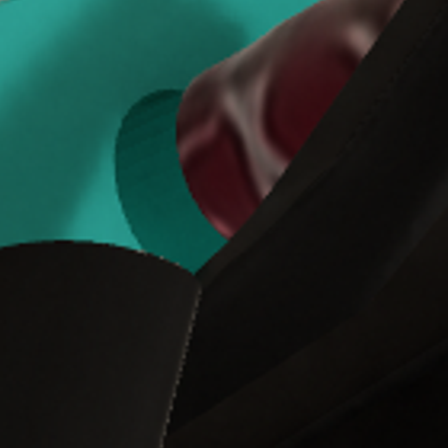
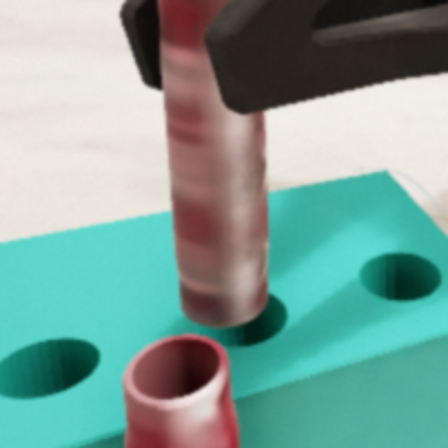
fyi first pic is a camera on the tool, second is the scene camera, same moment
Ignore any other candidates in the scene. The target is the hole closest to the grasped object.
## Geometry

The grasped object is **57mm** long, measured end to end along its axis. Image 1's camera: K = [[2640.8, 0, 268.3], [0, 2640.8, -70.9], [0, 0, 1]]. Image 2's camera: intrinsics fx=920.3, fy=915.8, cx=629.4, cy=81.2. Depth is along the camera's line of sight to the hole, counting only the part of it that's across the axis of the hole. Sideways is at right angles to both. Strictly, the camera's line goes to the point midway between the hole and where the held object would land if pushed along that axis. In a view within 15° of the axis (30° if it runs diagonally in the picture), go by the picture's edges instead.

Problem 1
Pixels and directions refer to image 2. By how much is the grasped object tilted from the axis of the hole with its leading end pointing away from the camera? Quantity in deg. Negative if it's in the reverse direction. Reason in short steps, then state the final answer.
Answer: Leading end at [225, 303]
50 mm back along its center line: [210, 21]
If it were straight, that would be at [206, 19]
The difference has a component of 2.2 px nearer to the camera
At about 2.03 px/mm, that's 2.2 / 2.03 = 1.1 mm
Its rear end leans asin(1.1 / 50) = 1° that way, so its leading end points further from the camera
Answer: 1
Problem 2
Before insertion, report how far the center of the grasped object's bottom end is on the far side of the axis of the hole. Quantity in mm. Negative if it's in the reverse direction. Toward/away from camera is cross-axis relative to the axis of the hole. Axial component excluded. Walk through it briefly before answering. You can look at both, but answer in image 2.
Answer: Image 2: leading end at [225, 303], hole at [241, 316]
Image 1: leading end at [245, 163], hole at [196, 193]
Let g be the gap along the axis, d the offset away from image 2's camera, and s the offset to the right in image 2
s ≈ -2.4 mm
In image 2 it looks 2.7 mm out along the axis: 0.83 g + 0.56 d = 2.7
In image 1 it looks -0.6 mm across the axis (down is positive): 0.99 d - 0.17 s = -0.6
Solving: g = 3.9 mm, d = -1.0 mm
Answer: -1.0
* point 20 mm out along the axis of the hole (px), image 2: [235, 214]
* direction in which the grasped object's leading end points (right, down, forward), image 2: [-0.12, 0.92, 0.36]
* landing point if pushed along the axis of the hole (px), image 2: [226, 322]
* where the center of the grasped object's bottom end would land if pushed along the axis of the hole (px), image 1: [216, 176]
